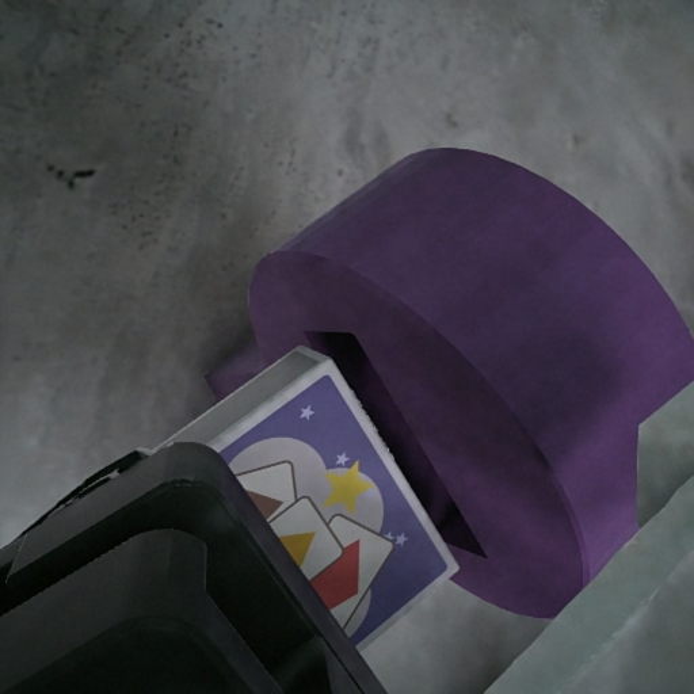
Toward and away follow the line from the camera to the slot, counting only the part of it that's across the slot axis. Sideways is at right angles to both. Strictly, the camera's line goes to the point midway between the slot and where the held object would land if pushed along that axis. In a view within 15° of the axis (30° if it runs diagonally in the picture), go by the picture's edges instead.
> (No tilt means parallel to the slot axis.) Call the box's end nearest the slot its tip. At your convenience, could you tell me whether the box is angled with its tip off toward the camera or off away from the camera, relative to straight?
Toward
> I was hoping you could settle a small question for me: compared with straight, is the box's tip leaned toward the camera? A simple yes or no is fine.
Yes
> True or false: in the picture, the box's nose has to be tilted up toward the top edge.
True
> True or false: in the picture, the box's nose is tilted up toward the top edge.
False
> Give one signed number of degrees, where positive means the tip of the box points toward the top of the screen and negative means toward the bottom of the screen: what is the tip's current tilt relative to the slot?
-5
